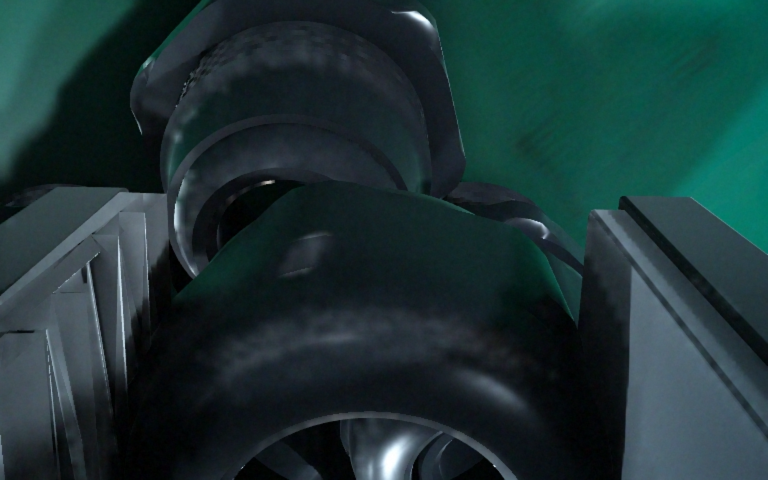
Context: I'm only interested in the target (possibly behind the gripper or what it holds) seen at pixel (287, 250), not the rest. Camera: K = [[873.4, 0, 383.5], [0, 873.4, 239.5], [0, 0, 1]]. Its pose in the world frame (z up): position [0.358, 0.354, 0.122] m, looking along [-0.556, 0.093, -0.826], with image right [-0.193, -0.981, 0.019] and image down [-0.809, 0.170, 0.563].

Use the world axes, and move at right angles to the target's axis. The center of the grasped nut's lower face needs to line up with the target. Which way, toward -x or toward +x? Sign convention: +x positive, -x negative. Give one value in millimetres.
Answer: 9
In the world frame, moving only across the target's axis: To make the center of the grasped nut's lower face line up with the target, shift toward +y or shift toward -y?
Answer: +y
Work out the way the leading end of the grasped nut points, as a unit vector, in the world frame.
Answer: [-0.19, 0.03, -0.98]
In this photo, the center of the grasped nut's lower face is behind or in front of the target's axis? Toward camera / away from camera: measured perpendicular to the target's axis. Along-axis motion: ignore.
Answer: behind
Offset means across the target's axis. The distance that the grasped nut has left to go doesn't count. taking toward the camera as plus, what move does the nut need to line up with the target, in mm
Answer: +6 mm
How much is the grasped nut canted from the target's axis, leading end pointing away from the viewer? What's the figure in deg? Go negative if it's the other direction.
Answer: 11
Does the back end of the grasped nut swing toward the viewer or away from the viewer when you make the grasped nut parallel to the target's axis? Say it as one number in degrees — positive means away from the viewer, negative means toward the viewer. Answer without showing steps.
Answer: 11
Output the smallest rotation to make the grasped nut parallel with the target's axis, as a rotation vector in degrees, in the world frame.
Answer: [-2, -11, 0]
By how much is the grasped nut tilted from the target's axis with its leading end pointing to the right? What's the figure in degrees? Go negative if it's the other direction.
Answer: 1
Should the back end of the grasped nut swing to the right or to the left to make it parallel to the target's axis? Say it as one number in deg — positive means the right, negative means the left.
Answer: 1
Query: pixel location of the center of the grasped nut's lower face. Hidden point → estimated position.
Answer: (370, 362)
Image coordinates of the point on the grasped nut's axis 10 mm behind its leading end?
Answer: (369, 420)
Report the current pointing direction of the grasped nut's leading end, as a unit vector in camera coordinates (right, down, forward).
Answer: [-0.01, -0.40, 0.92]
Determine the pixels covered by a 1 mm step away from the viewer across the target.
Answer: 7.7
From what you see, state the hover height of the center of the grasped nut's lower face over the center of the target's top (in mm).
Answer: 10
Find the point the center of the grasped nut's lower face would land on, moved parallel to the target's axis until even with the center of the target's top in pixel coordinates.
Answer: (369, 302)
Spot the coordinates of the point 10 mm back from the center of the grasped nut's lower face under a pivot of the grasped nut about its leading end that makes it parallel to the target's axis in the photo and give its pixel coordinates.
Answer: (370, 437)
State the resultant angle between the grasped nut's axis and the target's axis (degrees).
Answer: 11
